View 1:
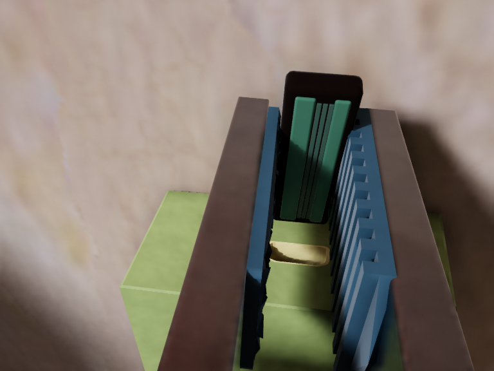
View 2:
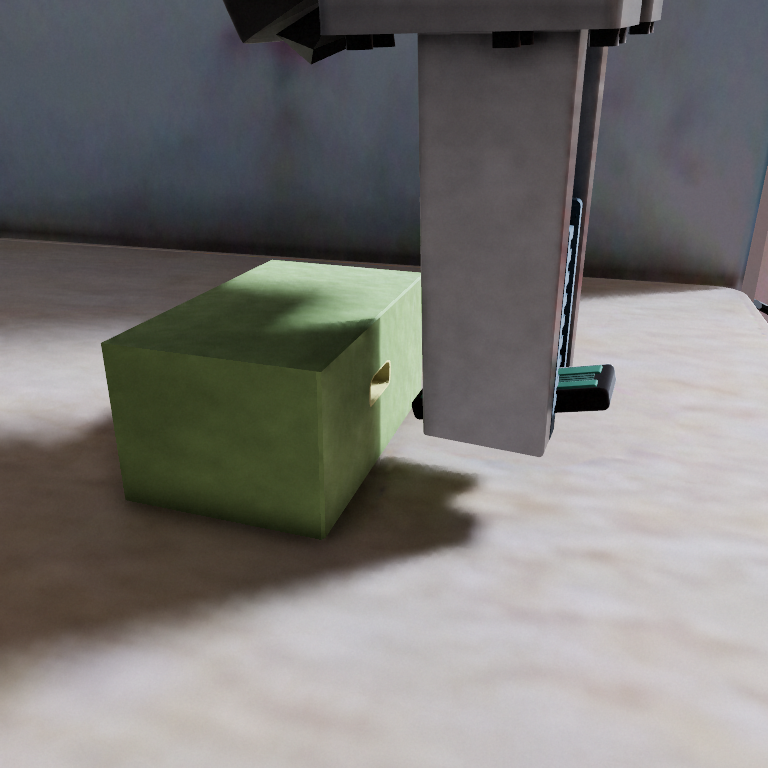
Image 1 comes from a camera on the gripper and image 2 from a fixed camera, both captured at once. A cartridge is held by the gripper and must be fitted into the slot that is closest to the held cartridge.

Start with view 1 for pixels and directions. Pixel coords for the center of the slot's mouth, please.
(296, 253)

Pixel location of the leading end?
(299, 215)

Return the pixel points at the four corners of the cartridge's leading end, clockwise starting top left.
(272, 204), (327, 209), (327, 227), (270, 221)

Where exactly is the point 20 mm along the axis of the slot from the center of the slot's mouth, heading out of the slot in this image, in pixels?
(298, 185)

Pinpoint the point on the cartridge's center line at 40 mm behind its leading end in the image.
(324, 79)

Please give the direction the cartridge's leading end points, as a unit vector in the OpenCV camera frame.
[-0.02, 0.59, 0.81]

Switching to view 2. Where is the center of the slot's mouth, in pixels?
(380, 381)

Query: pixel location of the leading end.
(421, 398)

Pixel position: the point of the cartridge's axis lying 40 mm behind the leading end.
(612, 386)

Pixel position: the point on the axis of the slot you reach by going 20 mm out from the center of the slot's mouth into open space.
(470, 393)

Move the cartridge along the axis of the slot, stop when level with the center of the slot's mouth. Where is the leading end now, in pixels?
(380, 392)

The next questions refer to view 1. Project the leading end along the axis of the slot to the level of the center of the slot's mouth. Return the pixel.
(298, 245)

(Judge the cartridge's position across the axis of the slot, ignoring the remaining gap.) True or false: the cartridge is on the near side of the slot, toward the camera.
False

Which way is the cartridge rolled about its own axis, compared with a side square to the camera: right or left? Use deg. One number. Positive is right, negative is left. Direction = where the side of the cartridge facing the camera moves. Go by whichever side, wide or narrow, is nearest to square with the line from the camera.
7

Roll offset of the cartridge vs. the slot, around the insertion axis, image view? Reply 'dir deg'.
ccw 5

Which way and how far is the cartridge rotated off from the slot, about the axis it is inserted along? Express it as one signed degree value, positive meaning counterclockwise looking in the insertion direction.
+5°

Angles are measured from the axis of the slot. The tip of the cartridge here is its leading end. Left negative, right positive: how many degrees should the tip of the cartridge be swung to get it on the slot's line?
5°

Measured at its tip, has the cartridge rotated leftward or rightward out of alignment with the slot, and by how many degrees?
Leftward, 5°

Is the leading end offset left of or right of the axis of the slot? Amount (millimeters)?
Right, 0.4 mm

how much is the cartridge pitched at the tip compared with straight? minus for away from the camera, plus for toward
-15°

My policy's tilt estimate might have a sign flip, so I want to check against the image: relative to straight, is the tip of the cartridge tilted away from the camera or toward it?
The tip is tilted away from the camera.

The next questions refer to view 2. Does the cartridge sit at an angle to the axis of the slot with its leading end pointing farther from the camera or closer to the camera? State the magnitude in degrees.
Farther, 12°
